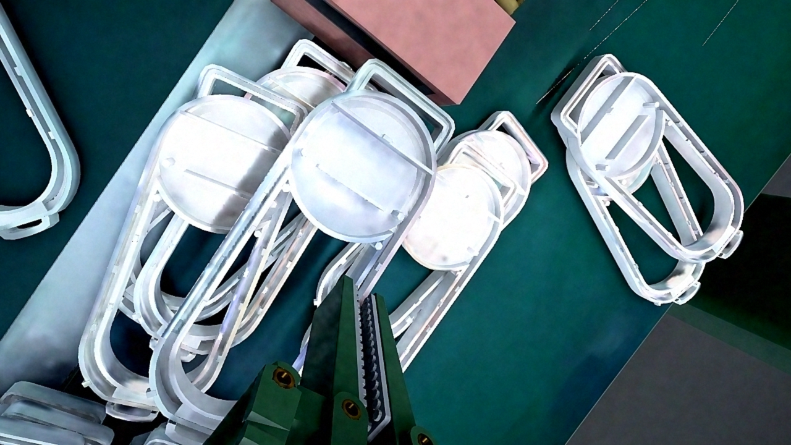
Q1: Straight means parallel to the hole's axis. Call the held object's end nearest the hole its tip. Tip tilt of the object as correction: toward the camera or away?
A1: As correction, the tip should be tilted 5° toward the camera.
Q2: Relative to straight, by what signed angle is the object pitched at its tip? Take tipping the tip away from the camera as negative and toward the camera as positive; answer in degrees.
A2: -5°
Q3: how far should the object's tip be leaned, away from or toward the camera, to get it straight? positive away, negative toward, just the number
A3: -5°
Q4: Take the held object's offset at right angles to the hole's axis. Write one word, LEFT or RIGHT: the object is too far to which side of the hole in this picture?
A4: RIGHT
